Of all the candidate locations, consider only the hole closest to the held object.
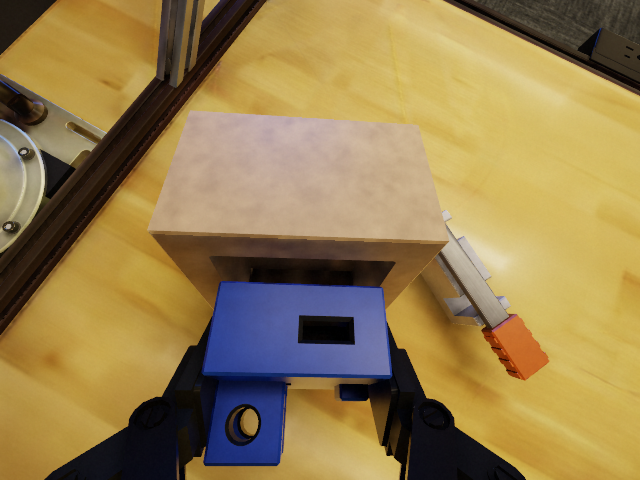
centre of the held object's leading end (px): [301, 312]
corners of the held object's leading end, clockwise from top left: [218, 279], [383, 285], [350, 331], [249, 328]
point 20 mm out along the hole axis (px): [300, 341]
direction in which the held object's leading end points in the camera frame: [0.01, -0.86, 0.50]
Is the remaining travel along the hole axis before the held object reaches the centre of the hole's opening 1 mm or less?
no
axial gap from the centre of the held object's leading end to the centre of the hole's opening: 4.5 mm
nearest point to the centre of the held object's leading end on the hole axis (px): [301, 306]
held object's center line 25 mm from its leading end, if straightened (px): [299, 367]
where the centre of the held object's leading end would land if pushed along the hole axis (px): [301, 303]
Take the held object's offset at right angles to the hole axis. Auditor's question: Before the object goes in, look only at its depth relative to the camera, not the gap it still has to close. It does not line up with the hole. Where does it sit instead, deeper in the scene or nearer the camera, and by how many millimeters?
Deeper in the scene, 8.7 mm
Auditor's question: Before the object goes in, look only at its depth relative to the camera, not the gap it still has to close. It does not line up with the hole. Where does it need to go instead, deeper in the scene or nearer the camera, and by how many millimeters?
Nearer the camera, 8.7 mm
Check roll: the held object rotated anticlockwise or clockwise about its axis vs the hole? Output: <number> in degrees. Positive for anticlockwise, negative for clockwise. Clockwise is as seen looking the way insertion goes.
0
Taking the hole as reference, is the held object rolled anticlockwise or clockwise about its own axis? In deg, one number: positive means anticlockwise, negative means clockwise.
0
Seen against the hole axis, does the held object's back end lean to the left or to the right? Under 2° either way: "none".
none
